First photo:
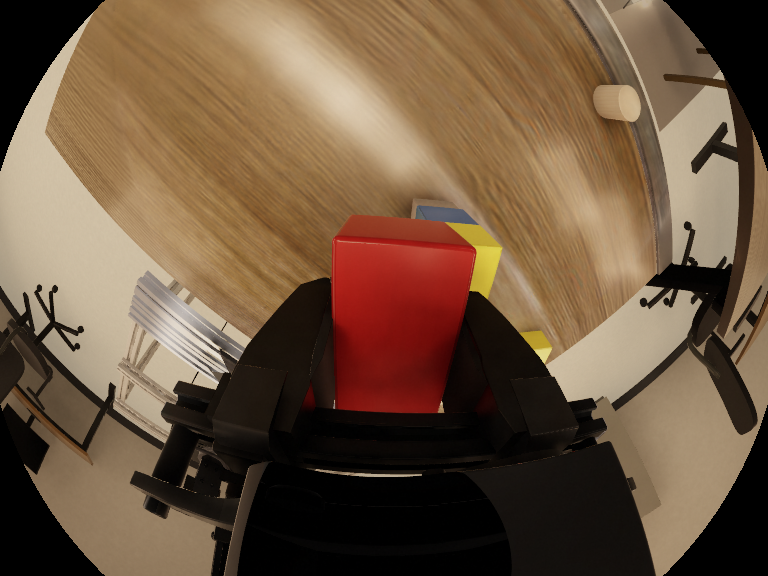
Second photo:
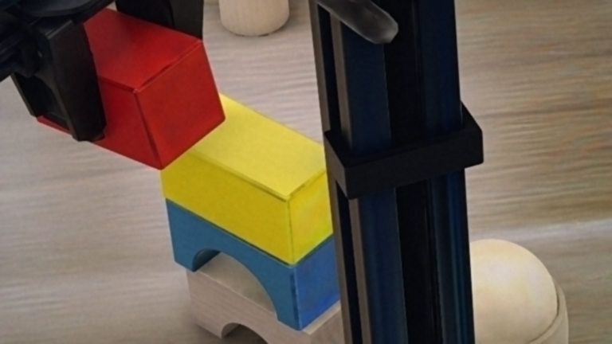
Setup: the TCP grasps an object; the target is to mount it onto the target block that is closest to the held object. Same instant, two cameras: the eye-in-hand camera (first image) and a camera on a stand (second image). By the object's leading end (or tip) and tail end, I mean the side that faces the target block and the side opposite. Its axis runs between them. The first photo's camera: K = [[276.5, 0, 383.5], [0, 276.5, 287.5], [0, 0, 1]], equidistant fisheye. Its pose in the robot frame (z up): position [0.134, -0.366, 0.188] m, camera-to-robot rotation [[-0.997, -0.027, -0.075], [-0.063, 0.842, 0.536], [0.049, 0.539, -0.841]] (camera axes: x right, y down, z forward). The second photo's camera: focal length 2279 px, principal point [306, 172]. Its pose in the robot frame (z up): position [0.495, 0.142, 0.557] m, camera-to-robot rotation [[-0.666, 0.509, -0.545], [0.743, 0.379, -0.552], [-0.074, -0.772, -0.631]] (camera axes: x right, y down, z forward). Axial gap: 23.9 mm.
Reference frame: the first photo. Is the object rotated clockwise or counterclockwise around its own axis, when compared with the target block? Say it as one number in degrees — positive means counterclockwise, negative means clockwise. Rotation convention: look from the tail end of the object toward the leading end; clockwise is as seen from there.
-1
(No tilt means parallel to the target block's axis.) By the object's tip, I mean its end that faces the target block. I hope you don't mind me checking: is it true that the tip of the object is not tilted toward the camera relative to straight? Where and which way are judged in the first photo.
Yes
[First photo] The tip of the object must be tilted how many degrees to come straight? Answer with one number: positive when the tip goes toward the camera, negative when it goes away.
+9°
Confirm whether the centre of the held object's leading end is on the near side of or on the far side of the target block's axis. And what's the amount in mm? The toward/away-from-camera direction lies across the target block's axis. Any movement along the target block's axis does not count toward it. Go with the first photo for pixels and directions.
28.4 mm to the near side
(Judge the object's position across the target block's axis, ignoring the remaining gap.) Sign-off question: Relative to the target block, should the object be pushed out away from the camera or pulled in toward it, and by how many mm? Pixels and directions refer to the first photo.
Out away from the camera, 28.4 mm
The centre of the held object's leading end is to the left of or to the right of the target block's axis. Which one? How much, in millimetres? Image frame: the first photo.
26.3 mm left
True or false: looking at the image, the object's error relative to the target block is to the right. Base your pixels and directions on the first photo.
False
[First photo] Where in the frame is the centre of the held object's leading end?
[390, 306]
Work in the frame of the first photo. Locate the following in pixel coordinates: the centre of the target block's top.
[459, 304]
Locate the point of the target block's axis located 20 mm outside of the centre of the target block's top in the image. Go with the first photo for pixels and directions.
[471, 332]
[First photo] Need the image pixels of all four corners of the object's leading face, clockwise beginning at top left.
[348, 213], [447, 221], [421, 374], [345, 370]
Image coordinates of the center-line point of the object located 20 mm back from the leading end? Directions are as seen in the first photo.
[392, 338]
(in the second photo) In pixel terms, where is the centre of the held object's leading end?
[131, 121]
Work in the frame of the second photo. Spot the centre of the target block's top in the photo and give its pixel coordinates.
[248, 142]
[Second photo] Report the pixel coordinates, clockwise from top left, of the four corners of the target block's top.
[152, 131], [213, 87], [346, 153], [285, 201]
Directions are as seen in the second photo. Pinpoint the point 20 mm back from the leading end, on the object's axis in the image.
[114, 70]
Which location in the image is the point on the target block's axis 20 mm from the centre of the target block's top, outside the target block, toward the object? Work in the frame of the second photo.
[243, 94]
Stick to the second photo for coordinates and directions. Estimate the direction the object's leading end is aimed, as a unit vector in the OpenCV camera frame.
[0.22, 0.79, 0.57]
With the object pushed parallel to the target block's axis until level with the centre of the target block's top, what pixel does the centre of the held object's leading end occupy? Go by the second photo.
[140, 178]
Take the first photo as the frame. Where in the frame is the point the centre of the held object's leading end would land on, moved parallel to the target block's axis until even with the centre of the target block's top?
[386, 272]
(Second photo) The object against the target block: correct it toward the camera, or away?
away
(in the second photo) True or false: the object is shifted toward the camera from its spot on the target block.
True
